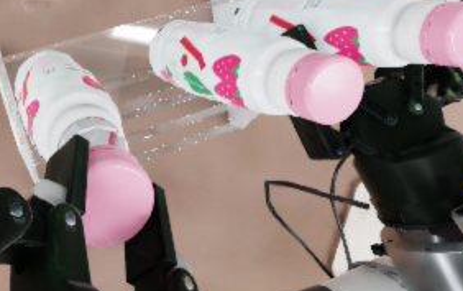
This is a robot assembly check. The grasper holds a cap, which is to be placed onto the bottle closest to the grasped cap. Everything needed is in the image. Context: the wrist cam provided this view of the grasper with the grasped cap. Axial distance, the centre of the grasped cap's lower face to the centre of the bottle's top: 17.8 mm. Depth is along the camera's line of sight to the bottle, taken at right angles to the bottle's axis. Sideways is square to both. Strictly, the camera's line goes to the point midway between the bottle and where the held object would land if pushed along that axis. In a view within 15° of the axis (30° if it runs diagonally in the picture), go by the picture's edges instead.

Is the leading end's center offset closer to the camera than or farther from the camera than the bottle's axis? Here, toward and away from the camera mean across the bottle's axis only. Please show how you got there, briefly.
Leading end at (99, 186), bottle at (96, 158)
Gap along the axis ≈ 17.8 mm
Pushed straight on, it lands at (90, 169)
Its miss has a component of 6.2 px farther from the camera
Scale that way ≈ 1.85 px/mm
Offset = 6.2 / 1.85 = 3.4 mm
Final answer: farther

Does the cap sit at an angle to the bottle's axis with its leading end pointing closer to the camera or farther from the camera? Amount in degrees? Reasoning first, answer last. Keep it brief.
If it were straight, the cap would be seen about 31° from end-on
It's seen about 33° from end-on
Its back end leans 33 - 31 = 2° farther from the camera, so its leading end points closer to the camera
Final answer: 2° closer
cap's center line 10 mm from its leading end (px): (105, 198)
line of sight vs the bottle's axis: 27°
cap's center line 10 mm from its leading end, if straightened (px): (106, 197)
